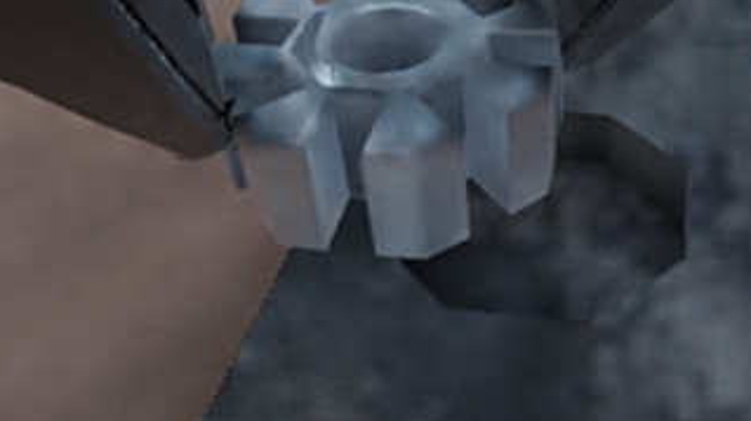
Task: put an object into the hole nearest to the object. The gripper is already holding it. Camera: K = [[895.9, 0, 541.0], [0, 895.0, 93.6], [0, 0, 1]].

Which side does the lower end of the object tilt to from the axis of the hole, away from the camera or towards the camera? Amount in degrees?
Away, 3 degrees

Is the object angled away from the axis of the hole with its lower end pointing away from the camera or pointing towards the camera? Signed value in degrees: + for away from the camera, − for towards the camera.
3
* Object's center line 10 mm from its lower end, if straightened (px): (387, 52)
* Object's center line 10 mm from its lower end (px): (388, 55)
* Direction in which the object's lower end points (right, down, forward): [0.00, 0.80, 0.60]
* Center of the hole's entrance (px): (537, 198)
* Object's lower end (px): (399, 140)

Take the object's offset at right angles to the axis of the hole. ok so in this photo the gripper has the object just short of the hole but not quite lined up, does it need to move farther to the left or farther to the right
farther to the right

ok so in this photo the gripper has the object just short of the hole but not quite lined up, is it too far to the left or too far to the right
too far to the left
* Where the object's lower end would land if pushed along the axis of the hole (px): (409, 213)
